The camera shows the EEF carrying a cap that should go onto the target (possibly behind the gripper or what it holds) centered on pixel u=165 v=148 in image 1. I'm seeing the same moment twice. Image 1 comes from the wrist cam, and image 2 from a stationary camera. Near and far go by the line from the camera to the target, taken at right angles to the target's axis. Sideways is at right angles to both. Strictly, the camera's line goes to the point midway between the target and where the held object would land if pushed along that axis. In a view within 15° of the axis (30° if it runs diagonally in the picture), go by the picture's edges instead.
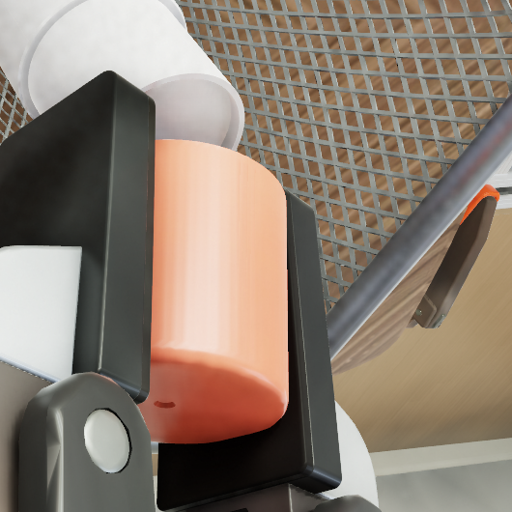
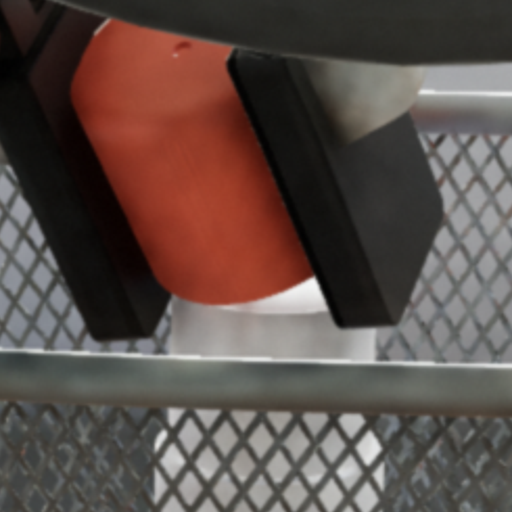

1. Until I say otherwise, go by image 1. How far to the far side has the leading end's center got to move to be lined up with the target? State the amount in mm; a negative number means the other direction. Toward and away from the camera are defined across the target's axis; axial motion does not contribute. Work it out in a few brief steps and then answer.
Image 1: leading end at (175, 201), target at (165, 148)
Image 2: leading end at (262, 223), target at (274, 282)
Let g be the gap along the axis, d the offset away from image 1's camera, and s the offset to the right in image 1
s ≈ -2.8 mm
In image 1 it looks 6.1 mm out along the axis: 0.76 g + 0.65 d + 0.01 s = 6.1
In image 2 it looks 6.5 mm out along the axis: 0.95 g - 0.2 d + 0.22 s = 6.5
Solving: g = 7.6 mm, d = 0.5 mm
Final answer: -0.5
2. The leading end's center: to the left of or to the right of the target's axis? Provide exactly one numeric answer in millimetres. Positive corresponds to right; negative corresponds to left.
-2.8
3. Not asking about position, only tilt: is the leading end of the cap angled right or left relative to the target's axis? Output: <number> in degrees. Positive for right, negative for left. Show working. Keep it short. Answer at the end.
Leading end at (175, 201)
20 mm back along its center line: (167, 354)
If it were straight, that would be at (256, 322)
The difference has a component of 92.8 px left
At about 9.09 px/mm, that's 92.8 / 9.09 = 10.2 mm
Its back end leans asin(10.2 / 20) = 31° that way, so its leading end points right
Final answer: 31
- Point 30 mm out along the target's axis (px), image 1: (288, 322)
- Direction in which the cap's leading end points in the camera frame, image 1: [0.09, -0.83, 0.56]
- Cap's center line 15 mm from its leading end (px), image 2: (216, 123)
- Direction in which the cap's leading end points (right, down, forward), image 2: [0.32, 0.74, 0.58]
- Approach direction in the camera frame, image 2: [-0.03, 0.97, 0.26]
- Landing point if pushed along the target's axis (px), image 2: (261, 288)
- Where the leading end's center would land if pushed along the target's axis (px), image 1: (149, 162)
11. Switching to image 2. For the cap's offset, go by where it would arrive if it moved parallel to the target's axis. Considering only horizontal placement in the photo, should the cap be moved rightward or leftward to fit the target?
It should be moved rightward.
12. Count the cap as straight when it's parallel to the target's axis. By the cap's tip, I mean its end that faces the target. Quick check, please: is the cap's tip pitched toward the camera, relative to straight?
No
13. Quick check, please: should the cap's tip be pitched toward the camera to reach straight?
Yes
